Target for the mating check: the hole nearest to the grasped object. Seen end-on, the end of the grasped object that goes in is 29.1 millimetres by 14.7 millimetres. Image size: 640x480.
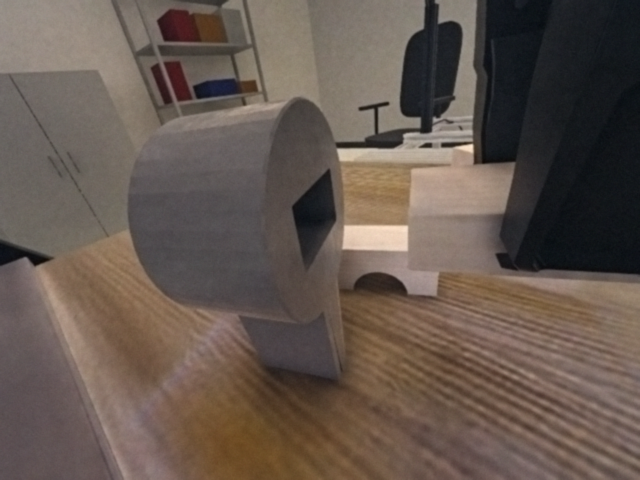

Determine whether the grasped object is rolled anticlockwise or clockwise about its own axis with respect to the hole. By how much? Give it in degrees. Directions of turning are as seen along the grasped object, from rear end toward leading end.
2.7° anticlockwise

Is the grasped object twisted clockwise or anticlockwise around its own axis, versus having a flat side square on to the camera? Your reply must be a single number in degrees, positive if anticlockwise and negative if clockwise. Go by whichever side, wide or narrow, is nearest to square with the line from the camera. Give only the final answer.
27.1

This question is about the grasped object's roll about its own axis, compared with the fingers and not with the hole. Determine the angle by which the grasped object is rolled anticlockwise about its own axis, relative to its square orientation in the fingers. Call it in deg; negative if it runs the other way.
0.8

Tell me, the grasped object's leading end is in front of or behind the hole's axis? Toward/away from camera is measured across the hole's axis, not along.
In front

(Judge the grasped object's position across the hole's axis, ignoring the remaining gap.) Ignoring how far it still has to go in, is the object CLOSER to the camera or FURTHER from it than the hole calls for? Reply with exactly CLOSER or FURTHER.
CLOSER
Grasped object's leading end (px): (409, 213)
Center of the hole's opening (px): (319, 214)
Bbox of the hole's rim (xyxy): [291, 167, 336, 274]
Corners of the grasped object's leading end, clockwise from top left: (410, 167), (409, 213), (407, 271), (408, 214)
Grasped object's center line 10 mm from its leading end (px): (452, 213)
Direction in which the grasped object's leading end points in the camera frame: [-0.94, -0.02, 0.33]
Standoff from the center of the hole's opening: 26.4 mm
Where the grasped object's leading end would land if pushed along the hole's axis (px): (313, 214)
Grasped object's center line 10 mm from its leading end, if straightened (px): (452, 213)
